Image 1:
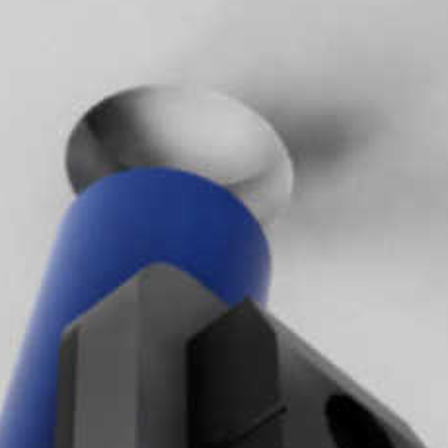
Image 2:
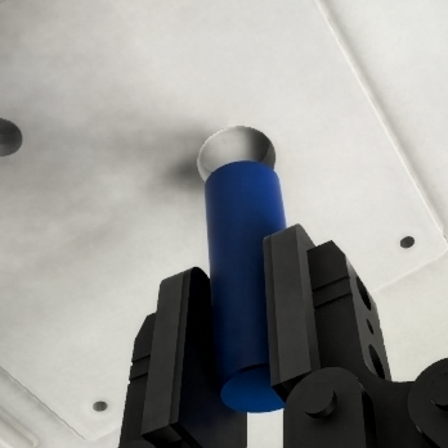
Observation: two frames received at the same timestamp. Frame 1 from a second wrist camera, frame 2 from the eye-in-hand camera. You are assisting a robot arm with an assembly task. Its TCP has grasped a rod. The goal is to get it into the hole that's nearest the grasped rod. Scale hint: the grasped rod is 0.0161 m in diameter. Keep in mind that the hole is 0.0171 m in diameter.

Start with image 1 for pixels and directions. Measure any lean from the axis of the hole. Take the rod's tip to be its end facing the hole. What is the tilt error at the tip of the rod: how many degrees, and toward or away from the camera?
13° away from the camera

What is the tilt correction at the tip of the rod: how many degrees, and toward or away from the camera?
13° toward the camera

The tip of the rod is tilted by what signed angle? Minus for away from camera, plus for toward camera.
-13°

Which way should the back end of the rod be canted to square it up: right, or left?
It should be canted right.

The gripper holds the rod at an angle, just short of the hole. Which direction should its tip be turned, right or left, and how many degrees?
Left, 2 degrees

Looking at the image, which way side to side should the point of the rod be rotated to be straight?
Left
